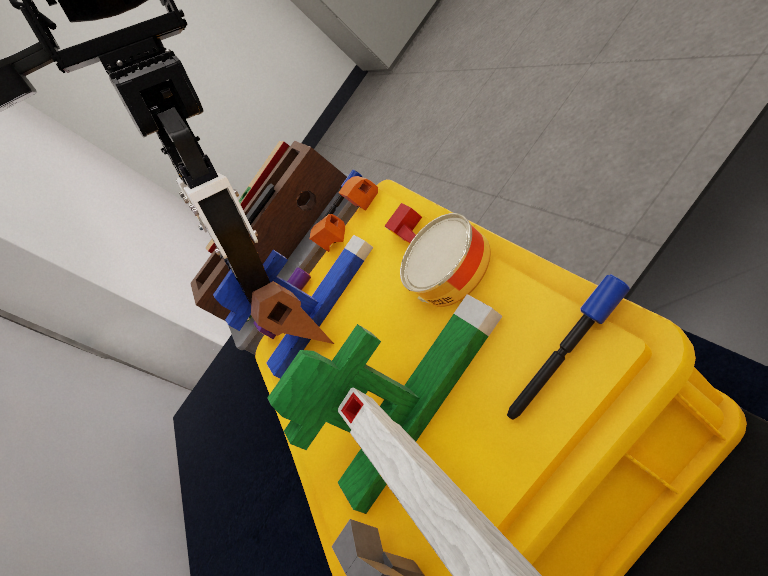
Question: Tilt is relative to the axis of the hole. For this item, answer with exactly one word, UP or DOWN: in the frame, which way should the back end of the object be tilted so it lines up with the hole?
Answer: DOWN
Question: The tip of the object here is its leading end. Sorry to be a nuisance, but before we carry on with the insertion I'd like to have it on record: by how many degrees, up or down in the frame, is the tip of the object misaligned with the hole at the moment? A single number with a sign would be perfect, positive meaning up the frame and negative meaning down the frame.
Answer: -7°
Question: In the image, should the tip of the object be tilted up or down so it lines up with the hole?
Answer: up
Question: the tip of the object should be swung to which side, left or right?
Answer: left
